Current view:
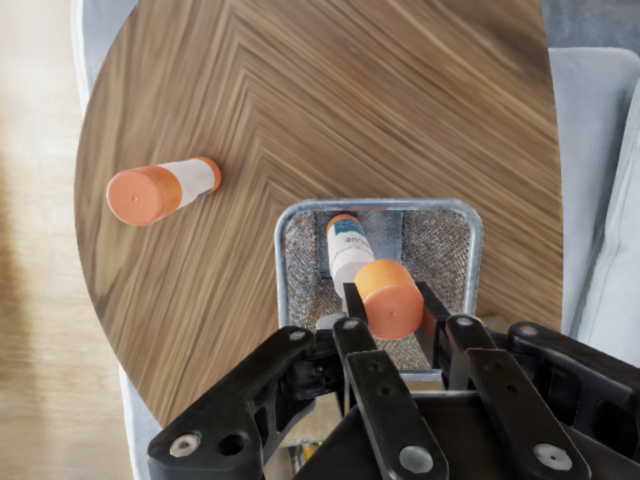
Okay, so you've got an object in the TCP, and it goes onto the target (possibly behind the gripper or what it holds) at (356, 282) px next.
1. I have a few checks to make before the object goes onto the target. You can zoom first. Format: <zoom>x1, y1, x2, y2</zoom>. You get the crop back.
<zoom>330, 220, 470, 360</zoom>
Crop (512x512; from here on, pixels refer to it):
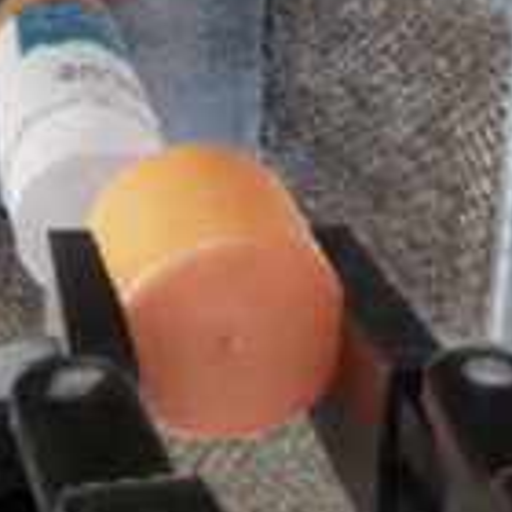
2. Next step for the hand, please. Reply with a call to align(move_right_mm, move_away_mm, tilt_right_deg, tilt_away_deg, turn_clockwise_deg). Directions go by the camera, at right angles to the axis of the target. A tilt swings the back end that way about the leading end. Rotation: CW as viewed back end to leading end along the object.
align(-11.2, 1.0, 0, -4, 0)
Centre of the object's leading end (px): (190, 240)
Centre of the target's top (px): (98, 227)
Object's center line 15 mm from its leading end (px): (214, 300)
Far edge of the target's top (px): (123, 299)
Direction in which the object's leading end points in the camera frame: [-0.03, -0.35, 0.94]
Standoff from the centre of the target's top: 15 mm
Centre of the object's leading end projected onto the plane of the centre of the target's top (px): (171, 196)
